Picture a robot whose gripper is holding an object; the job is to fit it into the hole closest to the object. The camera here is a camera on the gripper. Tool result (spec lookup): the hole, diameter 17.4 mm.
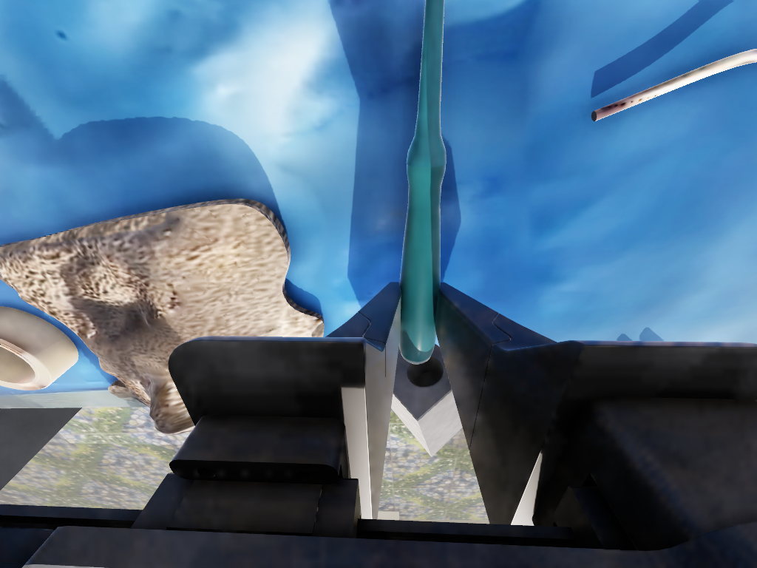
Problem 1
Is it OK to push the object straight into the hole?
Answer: No. Swing the object's back end 14 degrees left and 3 degrees farther from the camera, pivoting on its leading end. Move the object 2 mm right. Then slide it straight in.
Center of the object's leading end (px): (415,354)
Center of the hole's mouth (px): (424,370)
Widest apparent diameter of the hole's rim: 37 px
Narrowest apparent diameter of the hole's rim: 30 px
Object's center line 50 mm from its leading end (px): (421,258)
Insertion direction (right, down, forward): [0.29, 0.80, 0.53]
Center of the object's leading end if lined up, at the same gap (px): (419,353)
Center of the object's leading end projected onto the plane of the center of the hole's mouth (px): (421,372)
